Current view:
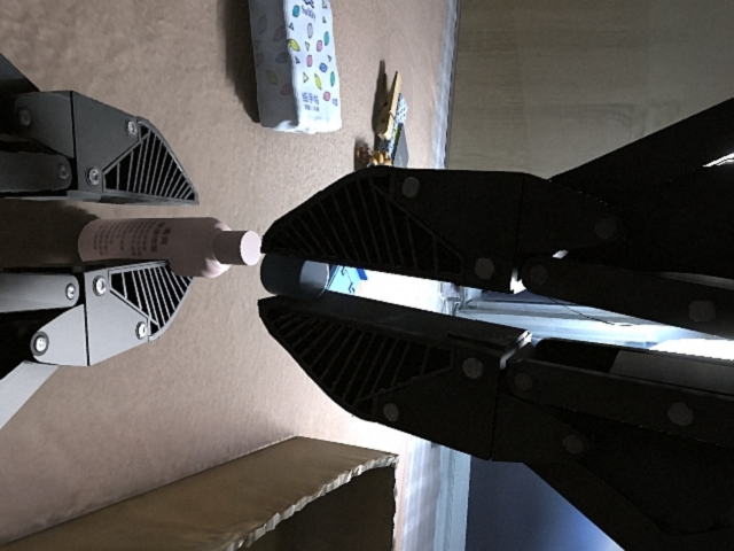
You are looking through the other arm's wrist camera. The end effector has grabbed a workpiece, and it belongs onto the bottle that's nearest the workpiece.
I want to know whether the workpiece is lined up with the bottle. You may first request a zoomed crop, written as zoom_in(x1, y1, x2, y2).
zoom_in(170, 180, 370, 380)
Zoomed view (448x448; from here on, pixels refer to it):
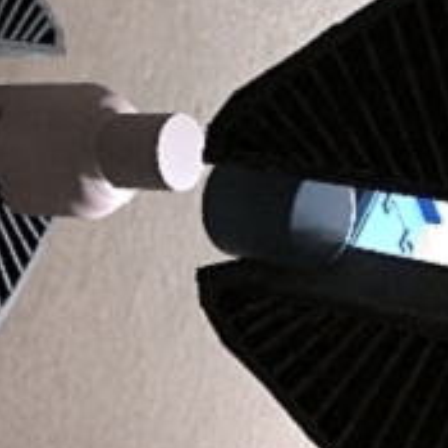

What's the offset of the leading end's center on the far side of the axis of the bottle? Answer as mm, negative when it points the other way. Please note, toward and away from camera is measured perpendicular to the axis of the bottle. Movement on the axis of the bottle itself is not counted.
-6.3

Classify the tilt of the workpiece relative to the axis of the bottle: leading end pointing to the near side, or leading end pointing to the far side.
Far side

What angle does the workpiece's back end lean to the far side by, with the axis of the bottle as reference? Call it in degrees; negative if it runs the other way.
-8

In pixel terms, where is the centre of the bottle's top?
[182, 152]

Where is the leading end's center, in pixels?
[238, 200]

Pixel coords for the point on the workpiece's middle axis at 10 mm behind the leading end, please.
[293, 211]

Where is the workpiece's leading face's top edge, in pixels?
[243, 145]

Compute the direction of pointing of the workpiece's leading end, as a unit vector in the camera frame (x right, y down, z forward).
[-0.84, -0.14, 0.53]

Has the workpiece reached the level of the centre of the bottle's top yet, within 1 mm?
No

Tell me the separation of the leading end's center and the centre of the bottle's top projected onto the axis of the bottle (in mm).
14.4 mm

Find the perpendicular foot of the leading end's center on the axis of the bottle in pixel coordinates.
[264, 153]

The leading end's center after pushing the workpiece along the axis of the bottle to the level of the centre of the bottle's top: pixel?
[154, 197]
